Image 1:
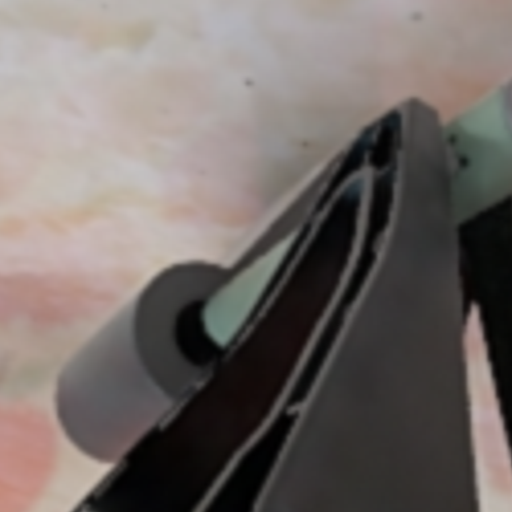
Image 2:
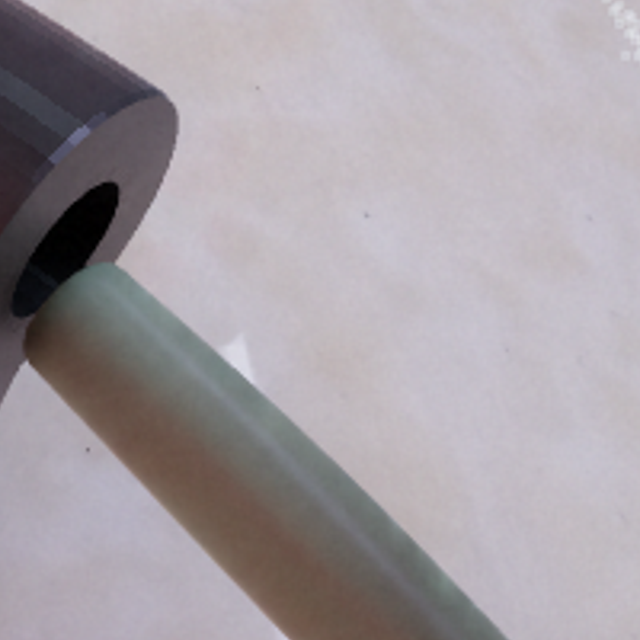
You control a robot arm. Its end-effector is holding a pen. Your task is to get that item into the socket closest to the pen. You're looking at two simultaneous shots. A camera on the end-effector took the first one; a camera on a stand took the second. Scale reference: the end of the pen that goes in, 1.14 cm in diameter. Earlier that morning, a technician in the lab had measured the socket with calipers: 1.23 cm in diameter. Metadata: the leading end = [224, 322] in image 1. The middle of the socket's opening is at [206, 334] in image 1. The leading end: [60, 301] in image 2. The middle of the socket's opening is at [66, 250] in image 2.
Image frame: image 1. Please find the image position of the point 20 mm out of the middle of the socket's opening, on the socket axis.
[252, 301]

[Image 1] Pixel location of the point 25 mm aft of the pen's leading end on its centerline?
[298, 274]

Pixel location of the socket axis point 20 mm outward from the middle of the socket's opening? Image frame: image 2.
[286, 420]

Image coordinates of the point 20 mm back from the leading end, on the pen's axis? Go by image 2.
[256, 494]

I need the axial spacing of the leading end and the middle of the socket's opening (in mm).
1.7

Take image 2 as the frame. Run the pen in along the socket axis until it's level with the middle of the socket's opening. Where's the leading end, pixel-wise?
[42, 288]

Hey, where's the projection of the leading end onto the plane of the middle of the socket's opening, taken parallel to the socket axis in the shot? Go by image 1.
[221, 325]

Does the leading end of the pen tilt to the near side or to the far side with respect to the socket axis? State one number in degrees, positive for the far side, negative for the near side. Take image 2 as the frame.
-1

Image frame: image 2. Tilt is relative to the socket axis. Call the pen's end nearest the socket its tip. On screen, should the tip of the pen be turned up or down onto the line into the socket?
down

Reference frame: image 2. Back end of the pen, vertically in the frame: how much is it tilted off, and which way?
6°, down

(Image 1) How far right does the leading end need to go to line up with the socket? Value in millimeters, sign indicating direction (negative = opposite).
-2.8

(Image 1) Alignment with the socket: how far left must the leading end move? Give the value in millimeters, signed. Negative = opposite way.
+2.8

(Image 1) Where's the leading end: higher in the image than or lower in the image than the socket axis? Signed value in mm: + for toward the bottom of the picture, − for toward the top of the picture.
-1.9

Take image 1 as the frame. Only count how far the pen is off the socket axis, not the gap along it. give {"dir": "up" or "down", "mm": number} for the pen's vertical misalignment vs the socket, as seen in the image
{"dir": "up", "mm": 1.9}

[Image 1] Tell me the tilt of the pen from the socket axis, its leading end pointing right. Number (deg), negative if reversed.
-6

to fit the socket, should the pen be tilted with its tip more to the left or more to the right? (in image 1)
right
